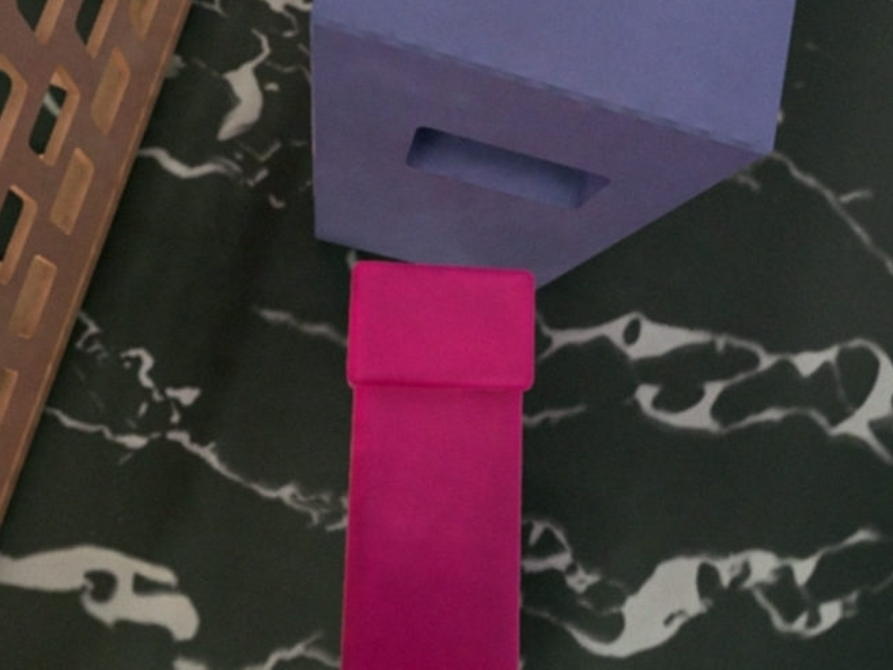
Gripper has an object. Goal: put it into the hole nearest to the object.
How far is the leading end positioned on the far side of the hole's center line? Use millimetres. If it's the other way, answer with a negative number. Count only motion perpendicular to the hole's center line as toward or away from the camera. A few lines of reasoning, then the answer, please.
Leading end at [440, 273], hole at [503, 171]
Gap along the axis ≈ 16.5 mm
Pushed straight in, it lands at [466, 162]
Its miss has a component of 0.4 px nearer to the camera
Scale that way ≈ 2.29 px/mm
Offset = 0.4 / 2.29 = 0.2 mm
Final answer: -0.2
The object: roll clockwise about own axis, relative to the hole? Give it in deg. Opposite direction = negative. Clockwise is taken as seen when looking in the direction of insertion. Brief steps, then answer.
Across its leading end, its midline runs from [352, 268] to [526, 278]
Matched to the hole, that would run from [352, 268] to [525, 278]
So it's rolled about 2° anticlockwise
Final answer: -2
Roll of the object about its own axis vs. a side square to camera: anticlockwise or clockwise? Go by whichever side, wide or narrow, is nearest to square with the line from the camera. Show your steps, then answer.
Across its leading end, its midline runs from [352, 268] to [526, 278]
Square to the camera, that would run from [353, 270] to [527, 276]
So it's rolled about 5° clockwise
Final answer: clockwise
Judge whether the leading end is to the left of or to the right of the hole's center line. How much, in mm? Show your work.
Leading end at [440, 273], hole at [503, 171]
Gap along the axis ≈ 16.5 mm
Pushed straight in, it lands at [466, 162]
Its miss has a component of 38.3 px to the left
Scale that way ≈ 7.04 px/mm
Offset = 38.3 / 7.04 = 5.4 mm
Final answer: 5.4 mm left
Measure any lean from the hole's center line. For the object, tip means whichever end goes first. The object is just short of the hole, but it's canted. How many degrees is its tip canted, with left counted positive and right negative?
+11°
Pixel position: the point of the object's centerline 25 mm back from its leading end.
[433, 458]
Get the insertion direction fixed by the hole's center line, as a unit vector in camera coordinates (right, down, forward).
[0.21, -0.96, 0.20]
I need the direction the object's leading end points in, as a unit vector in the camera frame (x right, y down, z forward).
[0.02, -0.98, 0.18]
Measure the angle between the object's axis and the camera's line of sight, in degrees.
79
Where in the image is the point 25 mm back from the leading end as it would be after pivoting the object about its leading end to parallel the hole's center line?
[398, 454]
